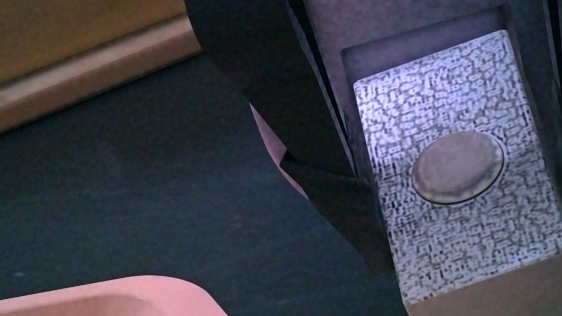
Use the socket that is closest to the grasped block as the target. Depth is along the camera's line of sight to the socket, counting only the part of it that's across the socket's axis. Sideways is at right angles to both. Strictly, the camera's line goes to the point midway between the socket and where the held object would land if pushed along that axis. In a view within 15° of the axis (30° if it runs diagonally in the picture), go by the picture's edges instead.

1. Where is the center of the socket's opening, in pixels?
(434, 72)
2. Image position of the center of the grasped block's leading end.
(442, 85)
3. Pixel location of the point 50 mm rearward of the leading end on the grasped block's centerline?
(482, 243)
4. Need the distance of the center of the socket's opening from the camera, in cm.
56.4 cm
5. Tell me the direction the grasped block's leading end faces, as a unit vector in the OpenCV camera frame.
[-0.12, -0.69, 0.71]
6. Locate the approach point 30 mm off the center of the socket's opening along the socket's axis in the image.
(465, 130)
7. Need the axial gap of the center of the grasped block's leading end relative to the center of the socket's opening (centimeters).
0.77 cm
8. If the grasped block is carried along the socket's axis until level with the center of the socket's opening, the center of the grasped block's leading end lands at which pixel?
(434, 70)
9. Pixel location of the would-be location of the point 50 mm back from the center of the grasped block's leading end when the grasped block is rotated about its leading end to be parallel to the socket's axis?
(495, 186)
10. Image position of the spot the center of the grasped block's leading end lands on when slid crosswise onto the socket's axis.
(442, 87)
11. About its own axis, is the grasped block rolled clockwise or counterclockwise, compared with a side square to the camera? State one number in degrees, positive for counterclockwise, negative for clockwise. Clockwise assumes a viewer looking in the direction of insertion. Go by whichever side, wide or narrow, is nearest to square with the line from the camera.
7
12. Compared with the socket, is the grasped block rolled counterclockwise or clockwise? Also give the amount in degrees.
Counterclockwise, 9°
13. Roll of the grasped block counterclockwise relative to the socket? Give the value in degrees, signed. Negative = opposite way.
9
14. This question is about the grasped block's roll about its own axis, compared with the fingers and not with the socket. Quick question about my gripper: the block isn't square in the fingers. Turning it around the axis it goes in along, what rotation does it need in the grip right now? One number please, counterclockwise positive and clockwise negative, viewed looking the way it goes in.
-8°
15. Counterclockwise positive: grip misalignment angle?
+8°
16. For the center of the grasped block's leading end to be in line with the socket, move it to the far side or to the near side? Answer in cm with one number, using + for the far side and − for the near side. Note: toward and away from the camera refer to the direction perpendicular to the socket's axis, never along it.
0.05
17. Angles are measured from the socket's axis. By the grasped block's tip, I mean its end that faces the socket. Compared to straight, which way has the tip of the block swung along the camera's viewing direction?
Toward the camera
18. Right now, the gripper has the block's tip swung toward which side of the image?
Right
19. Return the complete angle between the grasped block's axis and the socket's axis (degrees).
17°
